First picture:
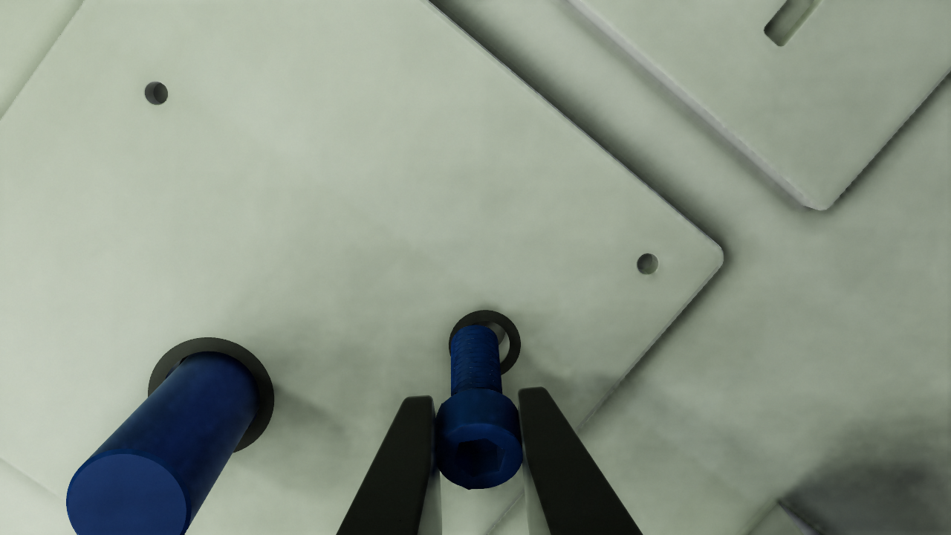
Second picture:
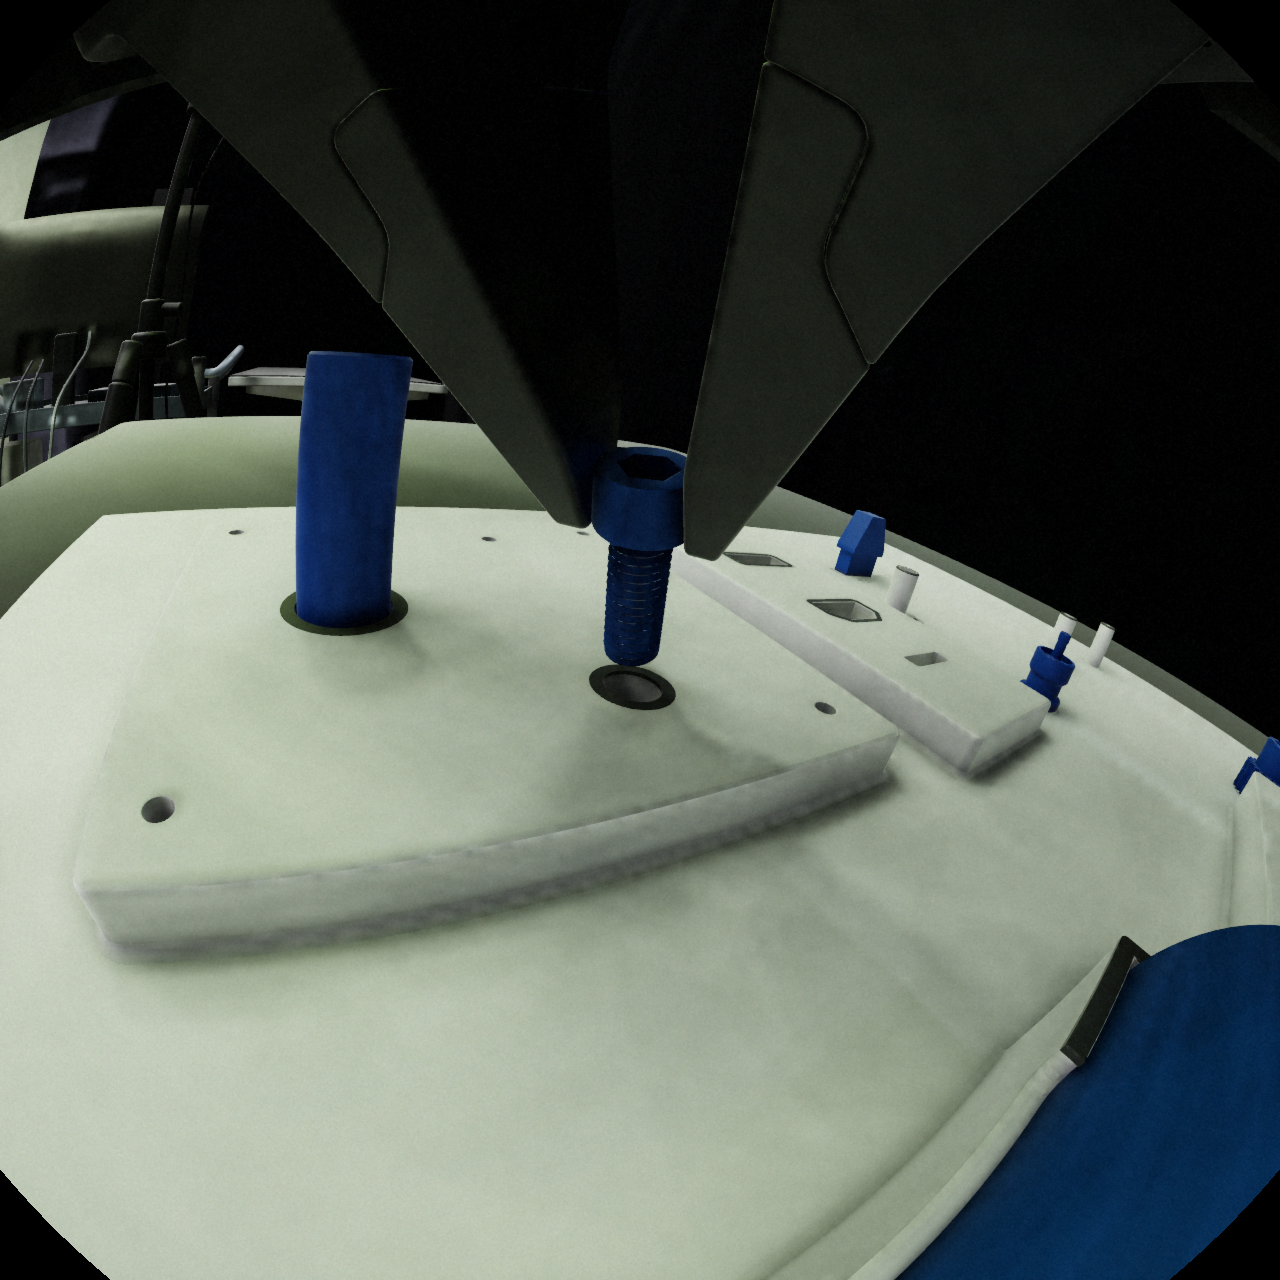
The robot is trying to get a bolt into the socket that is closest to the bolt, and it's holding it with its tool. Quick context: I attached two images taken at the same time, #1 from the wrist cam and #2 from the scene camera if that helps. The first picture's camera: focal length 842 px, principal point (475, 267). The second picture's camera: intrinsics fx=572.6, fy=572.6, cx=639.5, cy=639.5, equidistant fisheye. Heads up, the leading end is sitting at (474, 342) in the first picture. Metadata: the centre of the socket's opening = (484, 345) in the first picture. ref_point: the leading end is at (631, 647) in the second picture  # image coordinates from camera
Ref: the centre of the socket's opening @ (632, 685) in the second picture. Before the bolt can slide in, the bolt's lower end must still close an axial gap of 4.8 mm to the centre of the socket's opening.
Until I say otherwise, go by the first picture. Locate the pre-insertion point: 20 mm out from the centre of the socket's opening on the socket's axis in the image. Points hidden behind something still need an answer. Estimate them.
(490, 383)

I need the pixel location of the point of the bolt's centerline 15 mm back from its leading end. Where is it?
(476, 398)

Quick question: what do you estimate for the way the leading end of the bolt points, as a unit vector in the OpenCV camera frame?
[-0.03, -0.50, 0.87]

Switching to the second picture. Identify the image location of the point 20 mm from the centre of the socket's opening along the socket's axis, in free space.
(662, 554)

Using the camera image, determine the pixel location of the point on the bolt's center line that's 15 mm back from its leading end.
(639, 560)

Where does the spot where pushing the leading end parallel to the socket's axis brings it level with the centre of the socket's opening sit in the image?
(625, 676)

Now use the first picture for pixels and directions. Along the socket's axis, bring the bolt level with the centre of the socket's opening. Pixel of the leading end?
(473, 334)

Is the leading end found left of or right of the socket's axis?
Left

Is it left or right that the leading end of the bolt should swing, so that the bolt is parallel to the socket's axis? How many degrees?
3° left

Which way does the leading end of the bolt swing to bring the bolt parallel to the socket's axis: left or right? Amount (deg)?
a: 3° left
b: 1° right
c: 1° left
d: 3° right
a

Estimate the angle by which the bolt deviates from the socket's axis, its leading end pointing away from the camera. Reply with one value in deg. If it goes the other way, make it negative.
-18

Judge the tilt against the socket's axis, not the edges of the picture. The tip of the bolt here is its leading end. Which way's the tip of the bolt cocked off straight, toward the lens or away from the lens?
Toward

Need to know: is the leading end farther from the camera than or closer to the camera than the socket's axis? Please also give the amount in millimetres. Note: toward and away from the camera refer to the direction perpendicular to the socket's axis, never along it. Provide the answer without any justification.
2.2 mm closer

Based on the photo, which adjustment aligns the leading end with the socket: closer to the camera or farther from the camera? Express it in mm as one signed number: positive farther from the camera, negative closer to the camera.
+2.2
